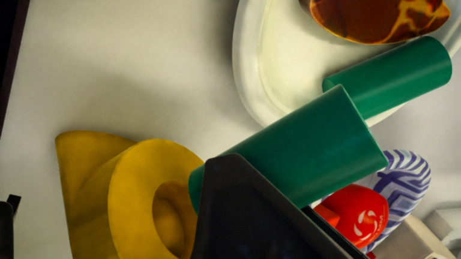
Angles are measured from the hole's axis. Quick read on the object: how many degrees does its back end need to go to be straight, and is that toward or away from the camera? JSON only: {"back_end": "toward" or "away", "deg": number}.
{"back_end": "toward", "deg": 10}

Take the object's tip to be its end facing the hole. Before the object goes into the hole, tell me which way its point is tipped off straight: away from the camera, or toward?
Toward

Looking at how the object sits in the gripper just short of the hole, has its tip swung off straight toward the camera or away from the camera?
Its tip has swung 10° toward the camera.

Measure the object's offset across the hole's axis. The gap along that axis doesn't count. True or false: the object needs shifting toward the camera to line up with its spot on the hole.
False

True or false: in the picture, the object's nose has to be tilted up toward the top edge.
True

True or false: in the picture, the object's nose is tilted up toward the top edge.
False

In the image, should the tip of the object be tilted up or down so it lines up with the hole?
up
